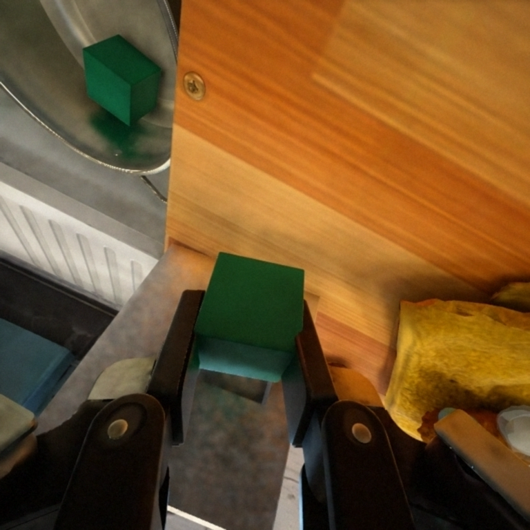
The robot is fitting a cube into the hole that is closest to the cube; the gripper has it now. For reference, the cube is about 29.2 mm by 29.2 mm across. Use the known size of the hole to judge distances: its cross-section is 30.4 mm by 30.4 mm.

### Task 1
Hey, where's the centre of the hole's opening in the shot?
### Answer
(241, 353)

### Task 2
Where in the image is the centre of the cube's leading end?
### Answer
(244, 336)

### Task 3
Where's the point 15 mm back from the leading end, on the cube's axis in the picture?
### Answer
(249, 318)

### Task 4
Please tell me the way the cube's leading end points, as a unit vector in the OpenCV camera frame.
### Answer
[-0.18, 0.61, 0.77]

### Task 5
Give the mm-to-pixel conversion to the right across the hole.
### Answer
2.4

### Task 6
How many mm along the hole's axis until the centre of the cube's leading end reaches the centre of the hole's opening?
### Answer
12 mm

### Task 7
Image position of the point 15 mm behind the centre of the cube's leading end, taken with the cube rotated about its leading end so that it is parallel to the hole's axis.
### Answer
(249, 318)

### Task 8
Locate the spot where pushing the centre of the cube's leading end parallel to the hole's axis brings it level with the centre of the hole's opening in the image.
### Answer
(241, 347)

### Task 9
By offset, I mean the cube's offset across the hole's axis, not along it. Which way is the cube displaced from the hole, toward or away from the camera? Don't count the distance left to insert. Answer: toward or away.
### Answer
away

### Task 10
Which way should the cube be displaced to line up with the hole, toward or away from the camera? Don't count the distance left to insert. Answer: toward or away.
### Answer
toward

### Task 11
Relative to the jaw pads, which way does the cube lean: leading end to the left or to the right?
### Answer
left

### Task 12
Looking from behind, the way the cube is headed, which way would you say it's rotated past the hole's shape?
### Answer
Counterclockwise.

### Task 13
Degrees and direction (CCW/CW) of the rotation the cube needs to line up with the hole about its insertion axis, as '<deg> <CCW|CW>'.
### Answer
10 CW

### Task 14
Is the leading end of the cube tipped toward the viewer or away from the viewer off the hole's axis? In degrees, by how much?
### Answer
1° toward

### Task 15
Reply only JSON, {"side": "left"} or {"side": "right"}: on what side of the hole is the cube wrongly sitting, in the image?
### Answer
{"side": "left"}

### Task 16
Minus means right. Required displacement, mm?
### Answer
-1 mm

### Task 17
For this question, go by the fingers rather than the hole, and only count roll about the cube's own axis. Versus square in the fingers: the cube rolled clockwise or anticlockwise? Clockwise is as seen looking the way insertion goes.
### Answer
clockwise

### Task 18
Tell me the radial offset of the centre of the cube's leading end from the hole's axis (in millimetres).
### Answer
2
